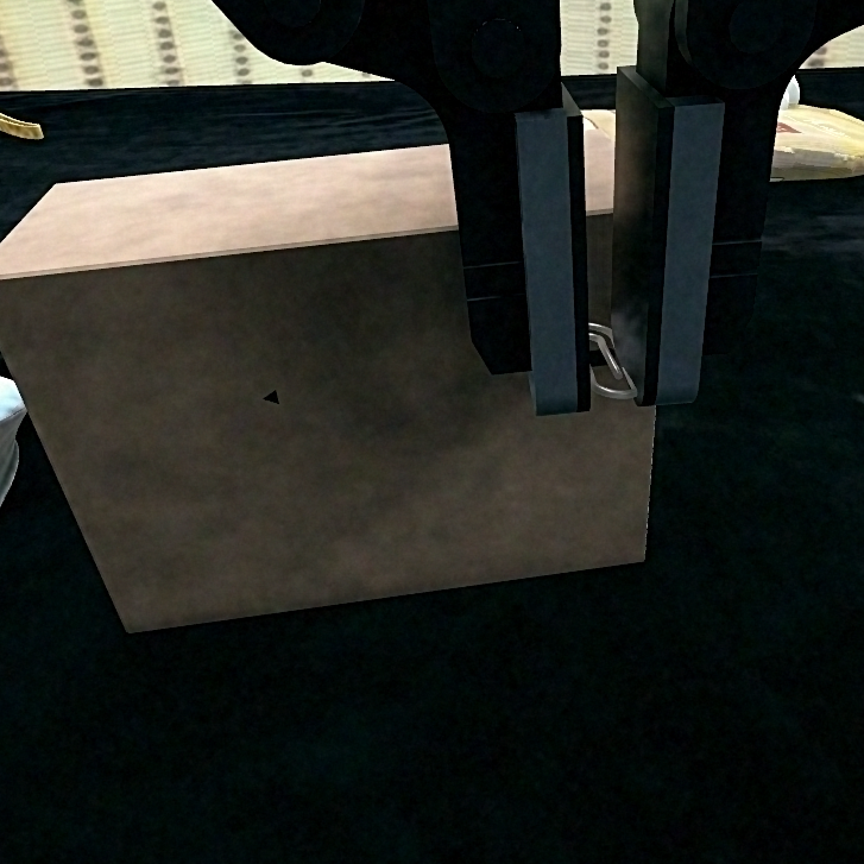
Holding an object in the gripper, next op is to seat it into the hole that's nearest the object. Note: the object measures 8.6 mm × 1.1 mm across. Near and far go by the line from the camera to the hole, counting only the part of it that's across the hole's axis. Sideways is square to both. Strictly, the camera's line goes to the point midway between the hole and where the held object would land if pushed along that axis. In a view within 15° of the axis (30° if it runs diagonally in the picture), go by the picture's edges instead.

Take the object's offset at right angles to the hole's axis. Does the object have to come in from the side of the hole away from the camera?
No
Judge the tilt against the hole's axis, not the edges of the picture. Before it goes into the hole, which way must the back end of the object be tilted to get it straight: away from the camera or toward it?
The back end must be tilted 13° away from the camera.
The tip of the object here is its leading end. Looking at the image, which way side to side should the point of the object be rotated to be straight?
Left
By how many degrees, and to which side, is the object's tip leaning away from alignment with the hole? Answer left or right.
2 degrees, right
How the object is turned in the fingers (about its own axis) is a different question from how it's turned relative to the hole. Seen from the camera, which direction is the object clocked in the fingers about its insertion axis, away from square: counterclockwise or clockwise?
clockwise
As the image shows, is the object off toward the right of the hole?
Yes
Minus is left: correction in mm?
-3.3 mm
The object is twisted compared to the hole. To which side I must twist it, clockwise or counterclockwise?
Counterclockwise
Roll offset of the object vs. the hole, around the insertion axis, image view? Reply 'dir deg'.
cw 10
